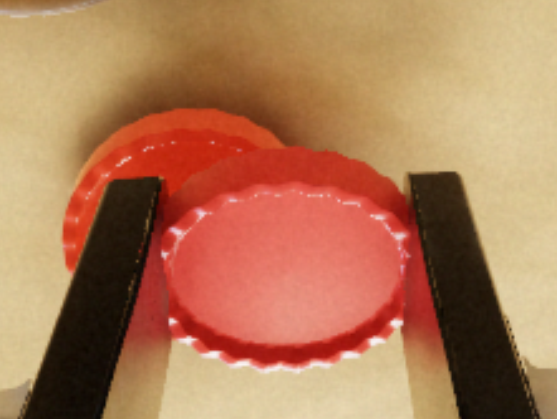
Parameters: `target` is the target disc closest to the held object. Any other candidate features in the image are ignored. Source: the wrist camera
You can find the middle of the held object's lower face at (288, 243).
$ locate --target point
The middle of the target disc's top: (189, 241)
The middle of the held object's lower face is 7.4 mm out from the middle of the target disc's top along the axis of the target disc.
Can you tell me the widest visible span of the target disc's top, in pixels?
252
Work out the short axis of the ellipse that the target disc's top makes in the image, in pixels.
212
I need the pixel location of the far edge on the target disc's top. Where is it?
(187, 344)
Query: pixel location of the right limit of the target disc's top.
(313, 239)
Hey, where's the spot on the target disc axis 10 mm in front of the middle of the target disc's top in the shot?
(182, 295)
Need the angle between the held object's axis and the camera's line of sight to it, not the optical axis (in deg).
49
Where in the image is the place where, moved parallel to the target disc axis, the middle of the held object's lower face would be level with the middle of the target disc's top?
(285, 206)
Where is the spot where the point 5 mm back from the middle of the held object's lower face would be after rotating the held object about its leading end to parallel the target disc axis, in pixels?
(289, 270)
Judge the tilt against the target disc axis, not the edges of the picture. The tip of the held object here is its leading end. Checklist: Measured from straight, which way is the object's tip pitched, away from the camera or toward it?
The tip is pitched 13° toward the camera.
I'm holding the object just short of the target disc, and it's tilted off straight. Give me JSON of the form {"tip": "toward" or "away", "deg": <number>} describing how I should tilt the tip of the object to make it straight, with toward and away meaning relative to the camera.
{"tip": "away", "deg": 13}
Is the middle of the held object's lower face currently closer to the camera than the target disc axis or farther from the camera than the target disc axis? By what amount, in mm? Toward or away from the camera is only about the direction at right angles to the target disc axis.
4.9 mm closer
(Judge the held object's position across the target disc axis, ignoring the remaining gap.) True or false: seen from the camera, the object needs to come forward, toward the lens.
False
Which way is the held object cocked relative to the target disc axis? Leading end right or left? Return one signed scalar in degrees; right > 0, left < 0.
3
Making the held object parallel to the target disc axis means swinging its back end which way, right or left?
right
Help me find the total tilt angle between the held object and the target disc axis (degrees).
13
